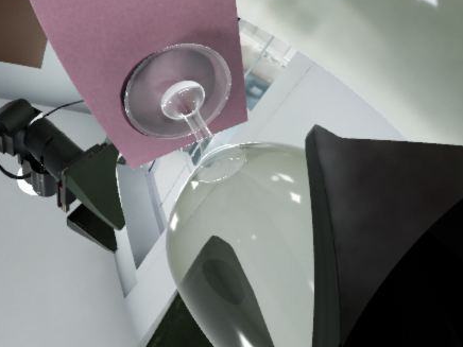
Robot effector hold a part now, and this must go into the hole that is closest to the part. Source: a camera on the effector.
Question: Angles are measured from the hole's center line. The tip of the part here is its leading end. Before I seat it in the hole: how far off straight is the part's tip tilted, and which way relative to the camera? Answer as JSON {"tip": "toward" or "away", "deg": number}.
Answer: {"tip": "toward", "deg": 3.3}
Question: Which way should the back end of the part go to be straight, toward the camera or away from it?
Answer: Toward the camera, by 3.3°.
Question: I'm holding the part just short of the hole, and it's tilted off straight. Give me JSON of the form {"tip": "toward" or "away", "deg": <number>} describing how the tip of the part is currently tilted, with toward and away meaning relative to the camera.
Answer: {"tip": "toward", "deg": 3.3}
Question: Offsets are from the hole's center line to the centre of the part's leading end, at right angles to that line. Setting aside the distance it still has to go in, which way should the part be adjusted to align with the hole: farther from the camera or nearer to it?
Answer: Farther
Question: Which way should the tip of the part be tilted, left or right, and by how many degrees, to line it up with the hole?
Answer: Right, 3.0 degrees
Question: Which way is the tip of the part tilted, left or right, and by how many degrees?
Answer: Left, 3.0 degrees
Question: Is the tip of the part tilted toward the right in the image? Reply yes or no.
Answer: no
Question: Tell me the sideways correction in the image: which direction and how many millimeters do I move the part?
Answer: Left, 4 mm
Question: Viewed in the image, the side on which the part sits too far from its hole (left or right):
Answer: Right
